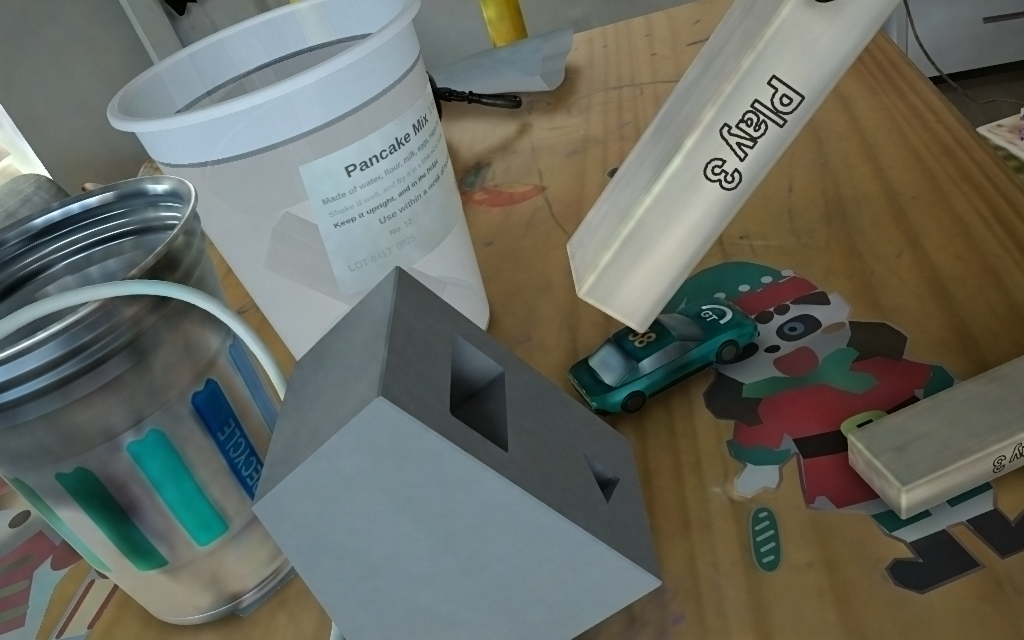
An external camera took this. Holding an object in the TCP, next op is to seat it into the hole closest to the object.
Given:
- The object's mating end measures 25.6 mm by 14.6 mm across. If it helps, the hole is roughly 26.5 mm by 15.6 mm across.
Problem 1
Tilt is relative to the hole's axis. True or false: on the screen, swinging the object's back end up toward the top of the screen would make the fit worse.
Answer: True
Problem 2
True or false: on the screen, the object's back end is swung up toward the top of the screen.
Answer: True
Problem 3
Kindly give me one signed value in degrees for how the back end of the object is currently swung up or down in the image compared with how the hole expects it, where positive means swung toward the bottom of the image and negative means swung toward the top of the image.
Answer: -14.0°
